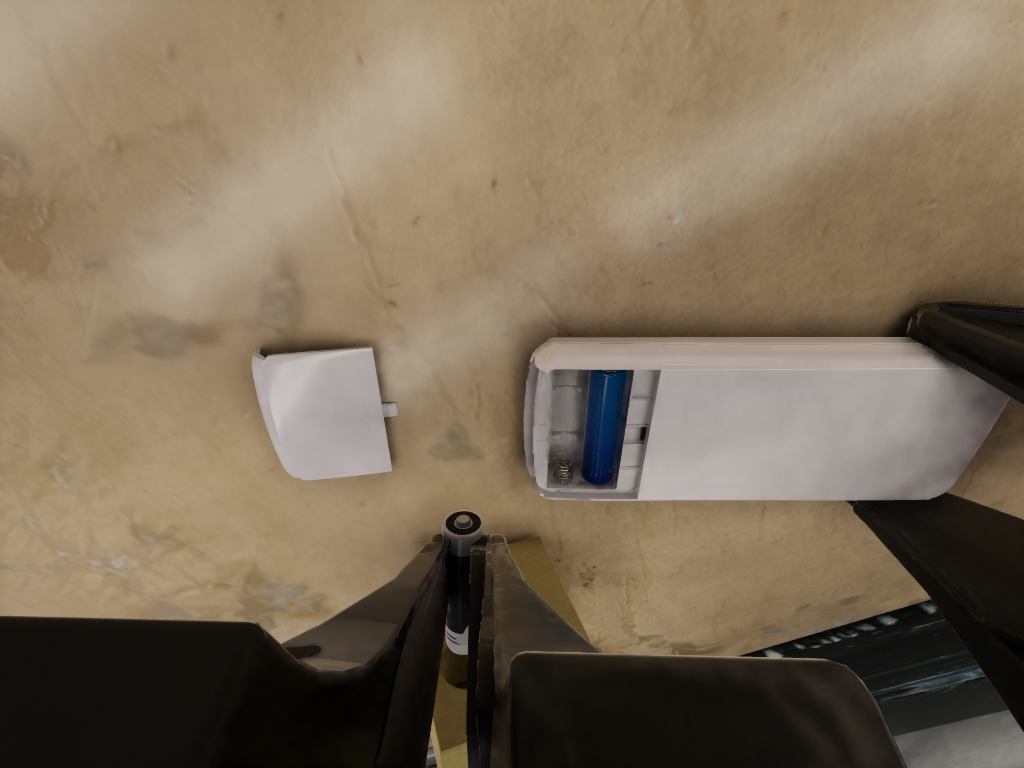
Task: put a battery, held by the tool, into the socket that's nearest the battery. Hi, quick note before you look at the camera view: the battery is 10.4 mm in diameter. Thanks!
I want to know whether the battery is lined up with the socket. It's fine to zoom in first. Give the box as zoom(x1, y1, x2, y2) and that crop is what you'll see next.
zoom(350, 500, 570, 720)
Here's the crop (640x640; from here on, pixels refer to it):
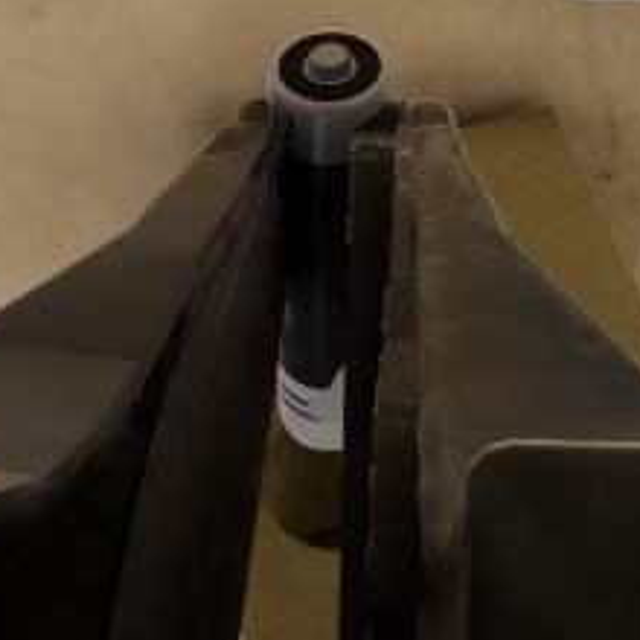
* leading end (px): (332, 406)
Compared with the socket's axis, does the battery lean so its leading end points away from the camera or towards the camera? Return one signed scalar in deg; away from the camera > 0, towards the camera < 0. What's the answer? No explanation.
-8
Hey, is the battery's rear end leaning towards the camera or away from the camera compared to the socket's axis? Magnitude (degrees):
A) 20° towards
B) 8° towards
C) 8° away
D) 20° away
C
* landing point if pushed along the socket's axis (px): (335, 500)
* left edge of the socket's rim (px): (261, 479)
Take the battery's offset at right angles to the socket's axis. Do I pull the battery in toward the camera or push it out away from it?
Push it out away from the camera, 2.9 mm.
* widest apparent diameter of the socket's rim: 152 px
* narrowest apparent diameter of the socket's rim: 143 px
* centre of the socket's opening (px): (336, 472)
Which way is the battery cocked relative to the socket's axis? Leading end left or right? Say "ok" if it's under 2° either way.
ok
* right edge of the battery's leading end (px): (386, 403)
